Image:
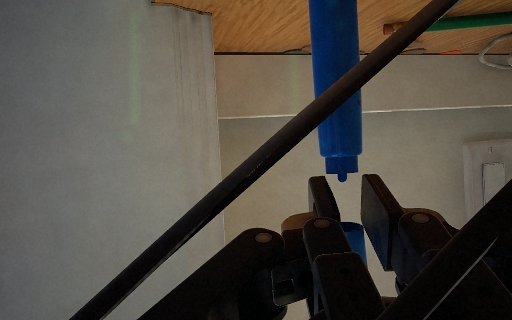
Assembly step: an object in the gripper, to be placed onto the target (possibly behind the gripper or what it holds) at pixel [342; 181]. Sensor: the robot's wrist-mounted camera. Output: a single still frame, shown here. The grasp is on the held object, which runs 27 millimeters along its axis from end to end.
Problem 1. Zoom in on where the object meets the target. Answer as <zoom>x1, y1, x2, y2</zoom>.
<zoom>290, 140, 390, 240</zoom>
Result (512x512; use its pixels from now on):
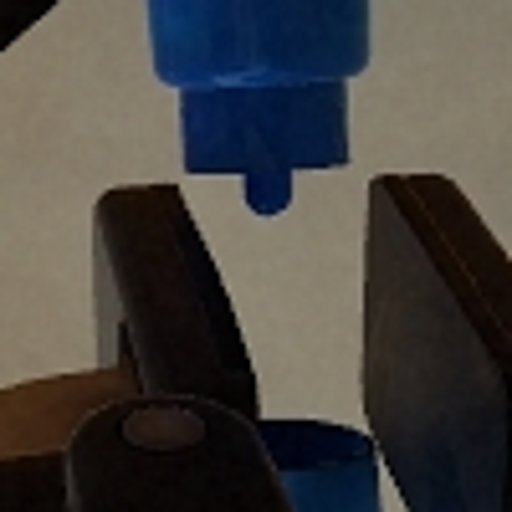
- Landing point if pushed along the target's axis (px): [268, 204]
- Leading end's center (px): [281, 441]
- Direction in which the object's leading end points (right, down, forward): [-0.05, -0.99, -0.12]

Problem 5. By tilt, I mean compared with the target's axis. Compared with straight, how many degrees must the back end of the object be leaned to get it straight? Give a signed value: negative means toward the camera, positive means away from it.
-5°

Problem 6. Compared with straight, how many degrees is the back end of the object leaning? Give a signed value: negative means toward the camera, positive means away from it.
+5°
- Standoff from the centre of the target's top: 18.8 mm

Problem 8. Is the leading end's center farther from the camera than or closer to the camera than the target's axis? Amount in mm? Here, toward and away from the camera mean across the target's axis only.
Unclear from this view: probably between 5.0 mm farther and 24.0 mm farther. A closer look or another angle would help.

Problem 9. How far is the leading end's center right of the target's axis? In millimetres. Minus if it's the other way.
0.0
